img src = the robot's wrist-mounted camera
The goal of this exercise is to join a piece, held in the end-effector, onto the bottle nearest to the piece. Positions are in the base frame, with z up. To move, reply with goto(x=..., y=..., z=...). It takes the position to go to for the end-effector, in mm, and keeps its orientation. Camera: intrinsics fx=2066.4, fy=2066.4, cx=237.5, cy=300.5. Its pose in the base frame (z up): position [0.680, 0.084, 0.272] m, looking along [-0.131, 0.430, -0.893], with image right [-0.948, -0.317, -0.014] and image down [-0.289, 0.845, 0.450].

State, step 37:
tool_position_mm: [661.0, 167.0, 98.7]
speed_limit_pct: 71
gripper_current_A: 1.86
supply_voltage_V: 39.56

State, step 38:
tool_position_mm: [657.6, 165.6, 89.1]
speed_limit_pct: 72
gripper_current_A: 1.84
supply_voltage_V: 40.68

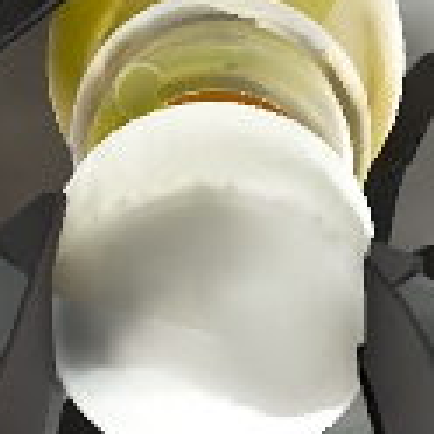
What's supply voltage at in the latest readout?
40.68 V
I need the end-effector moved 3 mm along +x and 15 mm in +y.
goto(x=660.6, y=180.6, z=89.1)
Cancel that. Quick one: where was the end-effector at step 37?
[661.0, 167.0, 98.7]
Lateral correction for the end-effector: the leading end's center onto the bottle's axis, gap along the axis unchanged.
goto(x=658.9, y=162.8, z=89.1)
